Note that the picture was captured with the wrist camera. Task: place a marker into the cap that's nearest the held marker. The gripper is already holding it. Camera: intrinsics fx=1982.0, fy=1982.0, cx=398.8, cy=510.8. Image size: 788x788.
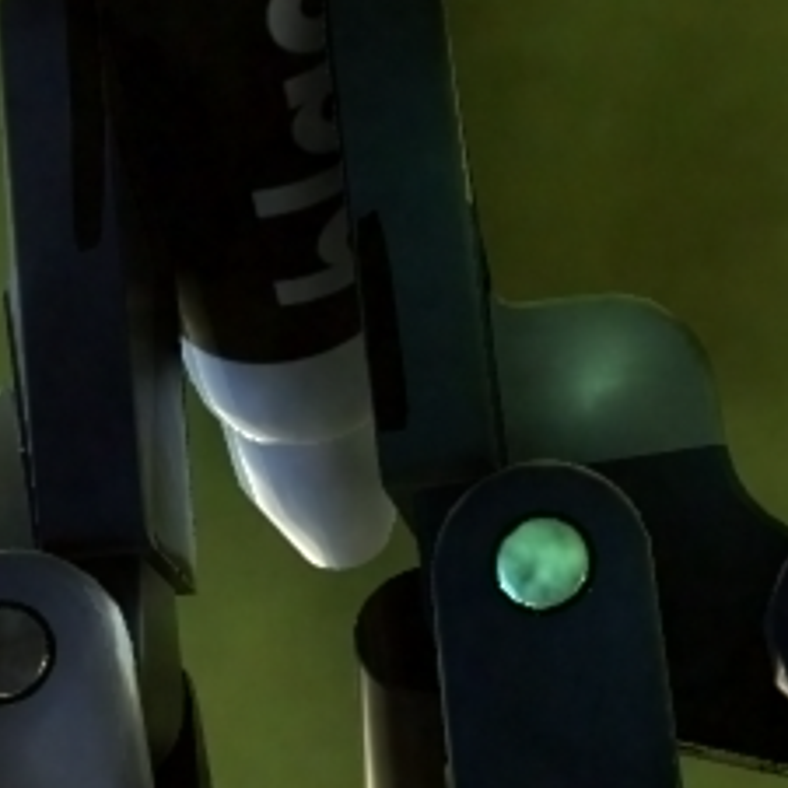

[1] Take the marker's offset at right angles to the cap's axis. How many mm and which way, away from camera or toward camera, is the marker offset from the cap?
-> 2.3 mm away from the camera.

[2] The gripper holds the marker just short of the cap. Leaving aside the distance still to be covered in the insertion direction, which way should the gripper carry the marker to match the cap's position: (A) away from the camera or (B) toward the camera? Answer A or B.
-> B

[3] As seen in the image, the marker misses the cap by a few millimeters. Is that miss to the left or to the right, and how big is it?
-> To the left, 6.8 mm

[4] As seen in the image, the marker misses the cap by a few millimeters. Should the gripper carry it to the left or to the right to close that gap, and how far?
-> To the right, 6.8 mm

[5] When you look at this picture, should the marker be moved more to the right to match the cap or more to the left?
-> right

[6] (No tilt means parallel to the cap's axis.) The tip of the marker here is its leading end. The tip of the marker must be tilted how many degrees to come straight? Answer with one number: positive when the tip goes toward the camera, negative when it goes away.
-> +3°

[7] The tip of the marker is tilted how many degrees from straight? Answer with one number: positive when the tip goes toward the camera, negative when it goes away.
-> -3°

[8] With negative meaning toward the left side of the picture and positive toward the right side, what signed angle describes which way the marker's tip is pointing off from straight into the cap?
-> +2°

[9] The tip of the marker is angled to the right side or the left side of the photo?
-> It is angled to the right side.
